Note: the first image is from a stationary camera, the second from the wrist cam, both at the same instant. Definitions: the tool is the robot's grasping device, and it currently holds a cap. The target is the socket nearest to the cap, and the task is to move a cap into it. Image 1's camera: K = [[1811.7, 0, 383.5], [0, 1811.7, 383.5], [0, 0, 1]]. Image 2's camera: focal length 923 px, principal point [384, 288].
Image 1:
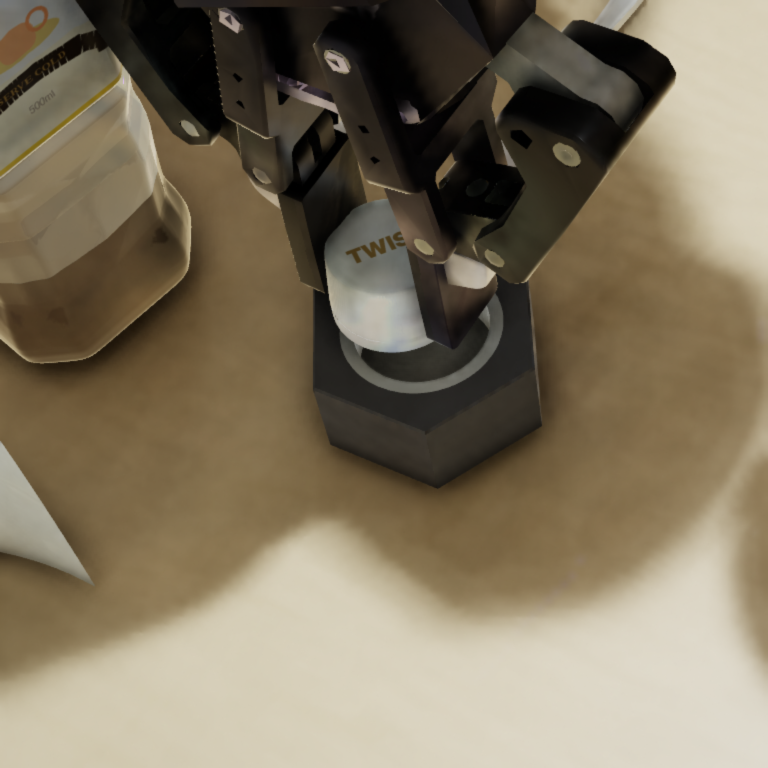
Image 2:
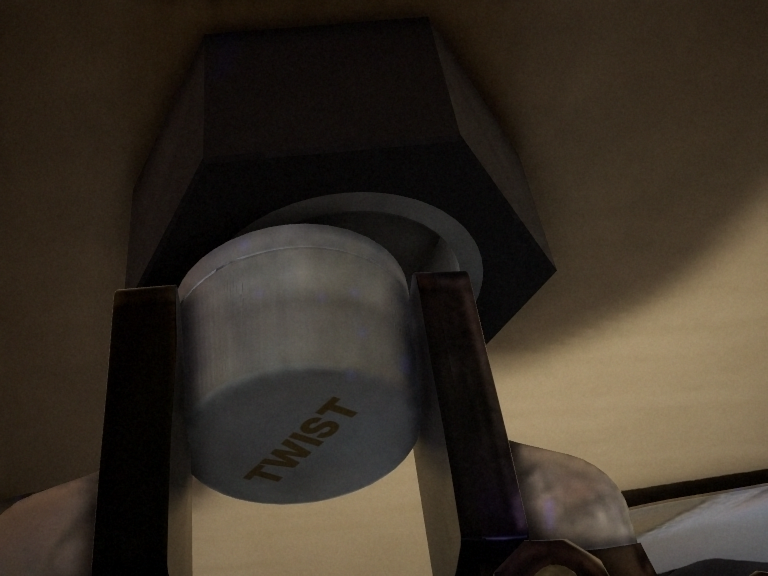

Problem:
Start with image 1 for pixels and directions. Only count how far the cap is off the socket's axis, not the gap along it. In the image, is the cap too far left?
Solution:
Yes

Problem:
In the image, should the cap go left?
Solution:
No

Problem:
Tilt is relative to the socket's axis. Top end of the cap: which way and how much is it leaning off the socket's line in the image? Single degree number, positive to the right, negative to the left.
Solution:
2°

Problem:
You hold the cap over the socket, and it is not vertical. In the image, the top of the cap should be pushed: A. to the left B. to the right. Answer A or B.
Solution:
A

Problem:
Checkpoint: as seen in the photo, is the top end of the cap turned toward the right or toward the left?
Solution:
right

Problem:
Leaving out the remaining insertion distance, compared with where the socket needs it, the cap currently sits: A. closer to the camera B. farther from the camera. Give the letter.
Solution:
B

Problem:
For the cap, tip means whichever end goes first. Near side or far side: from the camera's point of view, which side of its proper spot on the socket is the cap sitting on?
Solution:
Far side

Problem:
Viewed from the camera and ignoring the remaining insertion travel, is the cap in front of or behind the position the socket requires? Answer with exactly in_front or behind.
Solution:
behind
